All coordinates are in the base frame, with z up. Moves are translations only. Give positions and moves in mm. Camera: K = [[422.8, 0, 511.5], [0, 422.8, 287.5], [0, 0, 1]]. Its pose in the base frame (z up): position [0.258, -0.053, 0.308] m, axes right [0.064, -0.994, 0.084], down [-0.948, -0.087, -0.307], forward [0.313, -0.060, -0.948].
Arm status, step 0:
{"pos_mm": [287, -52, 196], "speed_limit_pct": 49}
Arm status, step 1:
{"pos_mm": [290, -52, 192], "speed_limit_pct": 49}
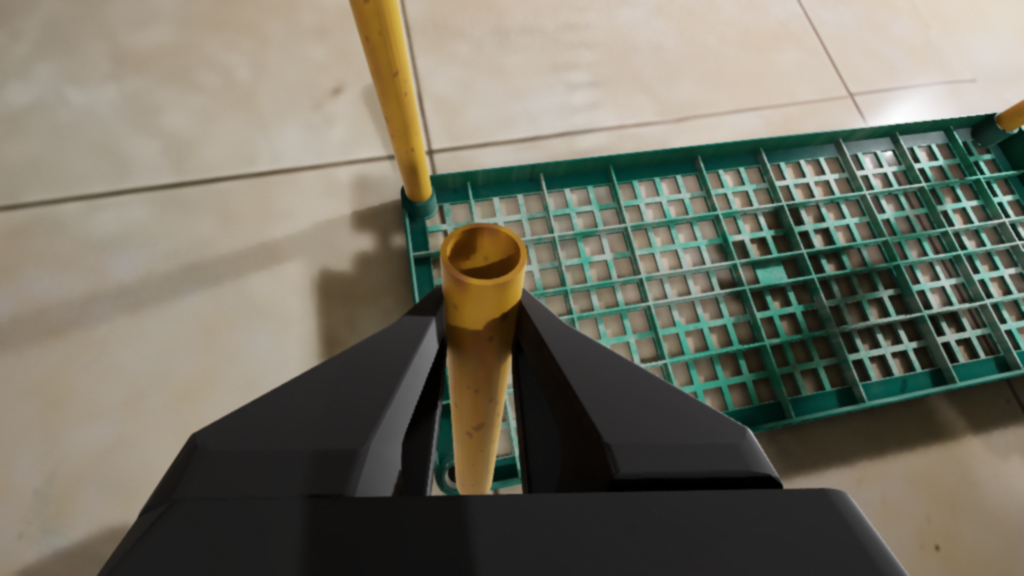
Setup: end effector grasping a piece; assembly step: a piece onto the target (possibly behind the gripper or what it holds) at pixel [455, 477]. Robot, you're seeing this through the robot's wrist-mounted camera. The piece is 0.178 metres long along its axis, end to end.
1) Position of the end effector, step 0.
[287, -52, 196]

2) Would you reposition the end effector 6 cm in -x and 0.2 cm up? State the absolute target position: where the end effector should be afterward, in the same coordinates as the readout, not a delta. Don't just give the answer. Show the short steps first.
Now at [290, -52, 192]
Move by [-60, 0, 2]
x: 290 - 60 = 230
y: -52 + 0 = -52
z: 192 + 2 = 194
So: [230, -52, 194]

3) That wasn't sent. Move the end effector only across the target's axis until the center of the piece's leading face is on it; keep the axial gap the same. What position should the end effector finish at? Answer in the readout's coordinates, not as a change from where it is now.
[290, -42, 192]
